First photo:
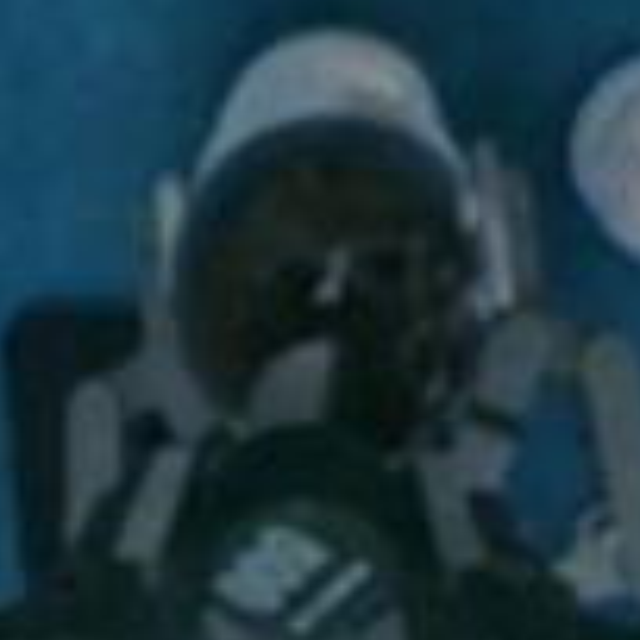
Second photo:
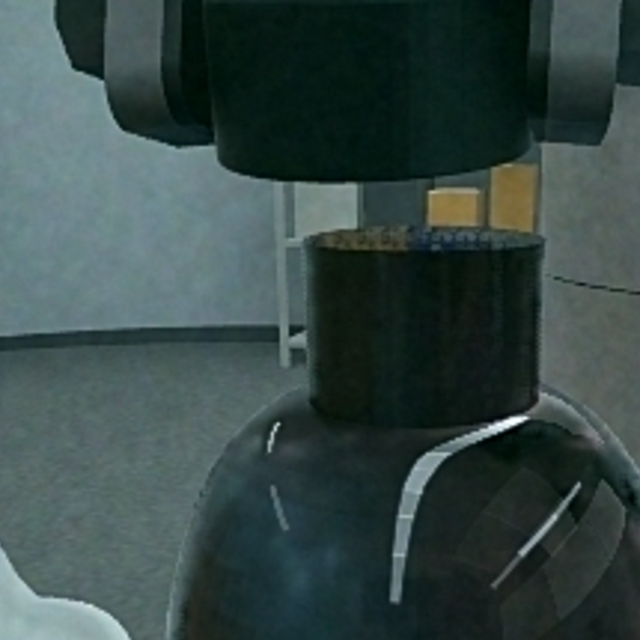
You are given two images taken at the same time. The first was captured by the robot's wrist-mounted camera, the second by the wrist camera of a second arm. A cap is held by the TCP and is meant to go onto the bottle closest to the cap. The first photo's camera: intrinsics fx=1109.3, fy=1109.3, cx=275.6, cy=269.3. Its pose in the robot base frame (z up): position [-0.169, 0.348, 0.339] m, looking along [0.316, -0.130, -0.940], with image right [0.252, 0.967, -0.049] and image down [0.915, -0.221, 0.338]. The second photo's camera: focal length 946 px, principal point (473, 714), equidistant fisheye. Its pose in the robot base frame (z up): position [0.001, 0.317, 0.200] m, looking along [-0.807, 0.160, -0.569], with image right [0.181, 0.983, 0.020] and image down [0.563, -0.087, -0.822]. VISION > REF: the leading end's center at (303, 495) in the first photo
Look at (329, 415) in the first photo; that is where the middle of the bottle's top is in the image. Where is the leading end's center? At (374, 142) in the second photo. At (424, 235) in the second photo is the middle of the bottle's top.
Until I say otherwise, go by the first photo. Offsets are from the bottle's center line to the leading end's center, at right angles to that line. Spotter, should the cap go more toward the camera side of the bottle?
Yes

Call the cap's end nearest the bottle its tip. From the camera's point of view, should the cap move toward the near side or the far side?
Toward the near side.

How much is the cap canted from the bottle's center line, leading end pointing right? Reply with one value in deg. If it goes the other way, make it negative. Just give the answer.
-1

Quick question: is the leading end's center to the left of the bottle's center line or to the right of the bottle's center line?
left

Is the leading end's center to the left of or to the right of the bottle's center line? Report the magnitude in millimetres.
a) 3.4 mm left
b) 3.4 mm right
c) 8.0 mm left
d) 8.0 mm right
a

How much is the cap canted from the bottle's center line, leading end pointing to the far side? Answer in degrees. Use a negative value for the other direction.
-14

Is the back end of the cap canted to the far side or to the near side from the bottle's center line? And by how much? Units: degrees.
far side, 14°
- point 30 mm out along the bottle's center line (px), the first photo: (328, 526)
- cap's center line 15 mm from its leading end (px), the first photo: (302, 576)
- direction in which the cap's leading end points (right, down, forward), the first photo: [0.04, -0.55, 0.83]
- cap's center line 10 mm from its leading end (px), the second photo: (371, 36)
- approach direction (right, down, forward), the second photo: [-0.02, 0.82, 0.57]
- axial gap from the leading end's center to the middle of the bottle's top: 9.6 mm
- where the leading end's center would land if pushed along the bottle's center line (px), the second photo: (375, 243)
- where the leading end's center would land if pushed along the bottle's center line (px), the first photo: (305, 462)

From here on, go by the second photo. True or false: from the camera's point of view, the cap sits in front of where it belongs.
True
